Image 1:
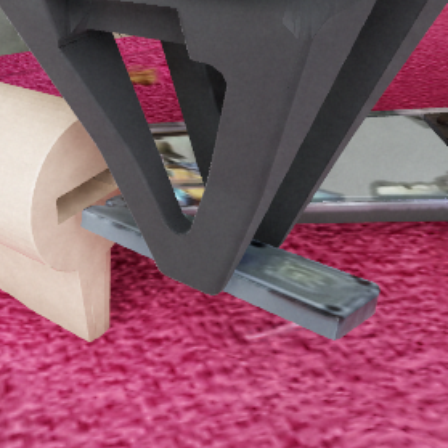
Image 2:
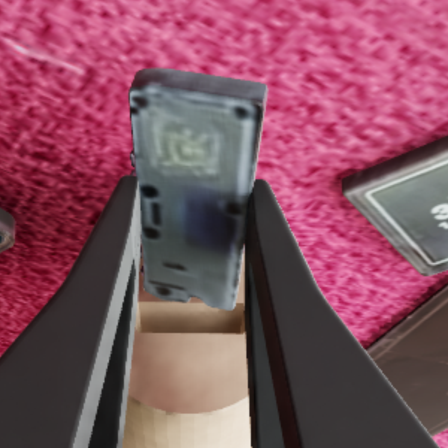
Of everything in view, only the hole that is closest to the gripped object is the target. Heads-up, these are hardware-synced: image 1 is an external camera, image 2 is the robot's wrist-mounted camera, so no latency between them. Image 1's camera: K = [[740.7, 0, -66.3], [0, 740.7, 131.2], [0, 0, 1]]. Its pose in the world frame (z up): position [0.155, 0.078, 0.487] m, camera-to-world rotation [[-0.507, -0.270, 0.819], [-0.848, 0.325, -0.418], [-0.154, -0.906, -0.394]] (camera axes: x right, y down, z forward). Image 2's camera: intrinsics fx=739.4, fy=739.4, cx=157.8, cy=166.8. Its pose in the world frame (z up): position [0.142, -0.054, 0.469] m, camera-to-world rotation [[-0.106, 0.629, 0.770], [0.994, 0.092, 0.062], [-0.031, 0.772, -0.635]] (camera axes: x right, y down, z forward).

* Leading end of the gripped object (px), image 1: (101,207)
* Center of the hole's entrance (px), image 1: (89,192)
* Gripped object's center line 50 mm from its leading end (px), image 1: (285,280)
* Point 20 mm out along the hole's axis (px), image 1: (152,215)
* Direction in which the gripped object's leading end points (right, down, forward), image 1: [-0.62, -0.24, 0.75]
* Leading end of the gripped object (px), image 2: (190,297)
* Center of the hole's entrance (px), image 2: (188,317)
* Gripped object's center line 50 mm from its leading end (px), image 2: (192,149)
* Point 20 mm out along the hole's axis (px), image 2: (188,271)
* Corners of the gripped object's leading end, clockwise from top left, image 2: (153,280), (232,296), (228,314), (148,297)
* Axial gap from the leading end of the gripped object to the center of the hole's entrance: 4 mm
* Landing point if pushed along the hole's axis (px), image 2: (190,306)
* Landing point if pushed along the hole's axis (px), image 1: (89,202)
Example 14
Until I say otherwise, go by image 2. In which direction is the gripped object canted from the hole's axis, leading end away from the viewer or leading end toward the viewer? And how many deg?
Toward, 1°
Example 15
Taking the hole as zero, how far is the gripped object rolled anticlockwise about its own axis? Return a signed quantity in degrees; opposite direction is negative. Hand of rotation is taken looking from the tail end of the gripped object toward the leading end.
-13
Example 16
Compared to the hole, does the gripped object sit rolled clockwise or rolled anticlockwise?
Clockwise
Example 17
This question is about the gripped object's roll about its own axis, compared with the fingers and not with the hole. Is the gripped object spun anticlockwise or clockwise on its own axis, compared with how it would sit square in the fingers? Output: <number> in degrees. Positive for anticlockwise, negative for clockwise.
-11
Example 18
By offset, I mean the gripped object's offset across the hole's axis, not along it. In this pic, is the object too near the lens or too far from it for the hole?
Too far
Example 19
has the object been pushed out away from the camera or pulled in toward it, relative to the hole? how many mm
pushed out away from the camera, 3 mm
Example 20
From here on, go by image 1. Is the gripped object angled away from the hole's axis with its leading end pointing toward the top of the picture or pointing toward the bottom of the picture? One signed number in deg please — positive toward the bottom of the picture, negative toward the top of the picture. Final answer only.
-1
